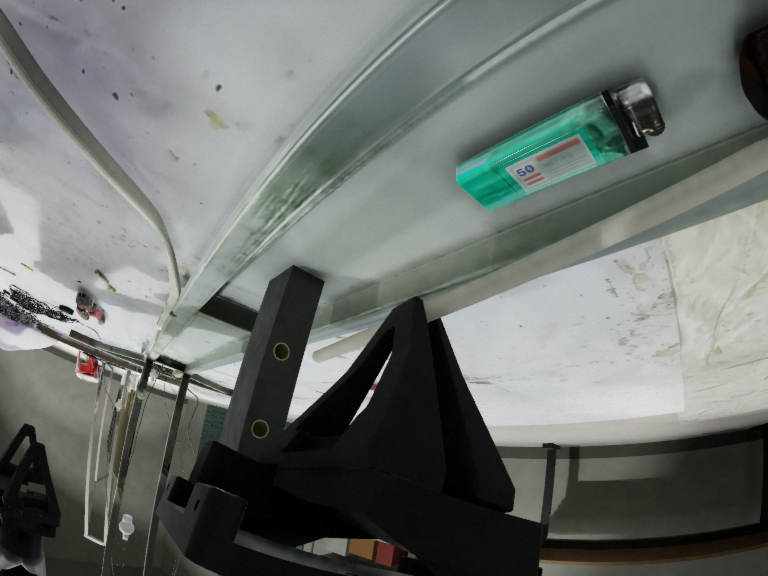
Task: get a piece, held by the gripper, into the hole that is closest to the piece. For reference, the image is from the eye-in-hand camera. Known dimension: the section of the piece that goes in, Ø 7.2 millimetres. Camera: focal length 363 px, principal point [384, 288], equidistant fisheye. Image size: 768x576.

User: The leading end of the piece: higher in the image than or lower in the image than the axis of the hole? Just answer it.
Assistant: lower
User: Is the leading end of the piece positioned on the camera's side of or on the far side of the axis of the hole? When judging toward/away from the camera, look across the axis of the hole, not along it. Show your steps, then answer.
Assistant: Leading end at [317, 356], hole at [281, 351]
Gap along the axis ≈ 29.7 mm
Pushed straight in, it lands at [294, 360]
Its miss has a component of 10.5 px away from the camera
Scale that way ≈ 1.42 px/mm
Offset = 10.5 / 1.42 = 7.4 mm
Answer: far side
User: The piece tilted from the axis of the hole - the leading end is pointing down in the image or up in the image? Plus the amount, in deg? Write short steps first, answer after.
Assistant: Leading end at [317, 356]
50 mm back along its center line: [367, 337]
If it were straight, that would be at [371, 346]
The difference has a component of 10.6 px up in the image
At about 2.2 px/mm, that's 10.6 / 2.2 = 4.8 mm
Its rear end leans asin(4.8 / 50) = 6° that way, so its leading end points down in the image
Answer: down, 6°
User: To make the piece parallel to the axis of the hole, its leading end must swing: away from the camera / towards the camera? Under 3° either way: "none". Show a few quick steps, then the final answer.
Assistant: Leading end at [317, 356]
50 mm back along its center line: [367, 337]
If it were straight, that would be at [371, 346]
The difference has a component of 2.1 px towards the camera
At about 1.72 px/mm, that's 2.1 / 1.72 = 1.2 mm
Its rear end leans asin(1.2 / 50) = 1° that way, so its leading end points away from the camera
Answer: none
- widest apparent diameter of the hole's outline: 16 px
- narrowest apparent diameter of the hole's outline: 14 px
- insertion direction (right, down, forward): [-0.64, 0.24, 0.73]
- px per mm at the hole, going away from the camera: 1.4
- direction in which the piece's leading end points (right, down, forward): [-0.60, 0.33, 0.73]
